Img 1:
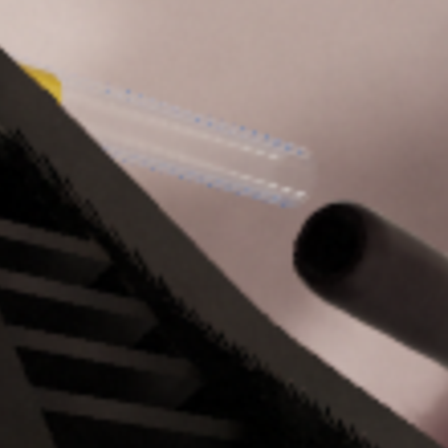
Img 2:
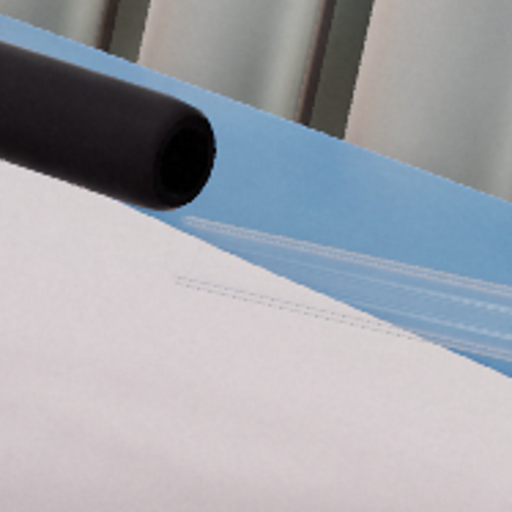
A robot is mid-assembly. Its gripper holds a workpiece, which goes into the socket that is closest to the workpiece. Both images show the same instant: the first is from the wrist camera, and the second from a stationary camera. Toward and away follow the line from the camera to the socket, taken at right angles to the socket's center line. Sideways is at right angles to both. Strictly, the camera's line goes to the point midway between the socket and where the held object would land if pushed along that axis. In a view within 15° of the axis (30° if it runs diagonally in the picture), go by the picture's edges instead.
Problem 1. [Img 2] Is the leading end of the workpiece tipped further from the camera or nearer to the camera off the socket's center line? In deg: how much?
nearer, 6.2°
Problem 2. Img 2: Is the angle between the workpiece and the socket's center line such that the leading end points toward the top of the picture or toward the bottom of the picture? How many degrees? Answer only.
down, 8.7°
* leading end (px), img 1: [294, 177]
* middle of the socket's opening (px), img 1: [330, 244]
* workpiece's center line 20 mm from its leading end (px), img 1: [139, 130]
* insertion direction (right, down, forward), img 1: [0.61, 0.36, 0.71]
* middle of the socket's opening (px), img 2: [183, 161]
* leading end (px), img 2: [182, 250]
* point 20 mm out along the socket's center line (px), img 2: [381, 239]
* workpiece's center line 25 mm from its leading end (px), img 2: [466, 313]
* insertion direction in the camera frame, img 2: [-0.64, -0.28, 0.71]
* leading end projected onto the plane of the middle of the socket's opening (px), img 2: [159, 240]
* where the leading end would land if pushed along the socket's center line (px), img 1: [310, 187]
